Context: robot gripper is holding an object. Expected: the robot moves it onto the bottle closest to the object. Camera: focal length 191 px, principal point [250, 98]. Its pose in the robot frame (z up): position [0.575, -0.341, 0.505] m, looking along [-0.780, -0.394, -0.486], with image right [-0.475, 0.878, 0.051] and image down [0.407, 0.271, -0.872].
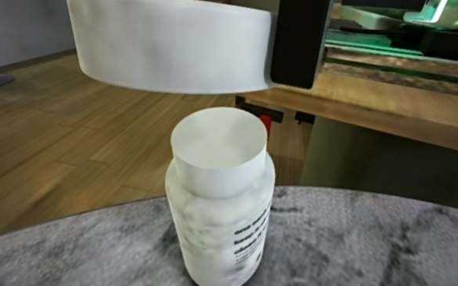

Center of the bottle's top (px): [220, 131]
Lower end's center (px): [200, 64]
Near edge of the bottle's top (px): [224, 168]
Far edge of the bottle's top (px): [218, 106]
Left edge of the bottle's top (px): [170, 135]
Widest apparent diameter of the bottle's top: 96 px
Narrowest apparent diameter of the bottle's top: 61 px
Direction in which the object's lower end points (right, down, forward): [-0.10, 0.93, 0.35]
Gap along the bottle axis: 0.0363 m
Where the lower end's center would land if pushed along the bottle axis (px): [208, 163]
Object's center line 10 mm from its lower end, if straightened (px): [197, 23]
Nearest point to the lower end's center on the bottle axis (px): [218, 47]

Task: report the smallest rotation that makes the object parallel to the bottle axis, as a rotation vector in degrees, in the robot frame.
[-2, 9, 0]

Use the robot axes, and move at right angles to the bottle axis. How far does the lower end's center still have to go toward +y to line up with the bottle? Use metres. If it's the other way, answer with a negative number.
-0.0069

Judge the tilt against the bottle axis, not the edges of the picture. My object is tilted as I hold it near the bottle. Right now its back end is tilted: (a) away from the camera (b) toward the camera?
a

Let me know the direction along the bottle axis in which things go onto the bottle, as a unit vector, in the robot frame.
[0.00, 0.00, -1.00]

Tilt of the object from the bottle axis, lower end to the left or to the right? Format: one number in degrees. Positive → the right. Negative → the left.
-5

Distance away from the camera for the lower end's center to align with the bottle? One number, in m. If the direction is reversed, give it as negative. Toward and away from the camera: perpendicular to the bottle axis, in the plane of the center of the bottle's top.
0.0173
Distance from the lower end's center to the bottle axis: 0.0181 m
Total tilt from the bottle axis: 9°
